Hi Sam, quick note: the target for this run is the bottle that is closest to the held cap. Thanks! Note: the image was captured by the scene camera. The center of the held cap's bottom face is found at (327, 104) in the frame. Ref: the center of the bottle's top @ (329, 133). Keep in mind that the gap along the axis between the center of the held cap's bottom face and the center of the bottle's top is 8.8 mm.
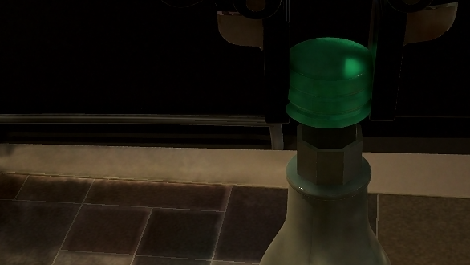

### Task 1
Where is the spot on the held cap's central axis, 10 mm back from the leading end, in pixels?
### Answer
(328, 74)
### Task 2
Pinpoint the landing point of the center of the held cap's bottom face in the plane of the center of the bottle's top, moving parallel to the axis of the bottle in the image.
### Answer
(326, 130)
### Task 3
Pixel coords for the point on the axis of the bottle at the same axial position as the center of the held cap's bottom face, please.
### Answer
(329, 107)
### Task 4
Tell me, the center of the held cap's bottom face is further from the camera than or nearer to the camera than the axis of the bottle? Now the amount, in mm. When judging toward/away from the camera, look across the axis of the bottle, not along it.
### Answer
1.6 mm further
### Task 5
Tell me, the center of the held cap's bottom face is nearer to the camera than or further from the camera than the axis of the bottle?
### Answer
Further
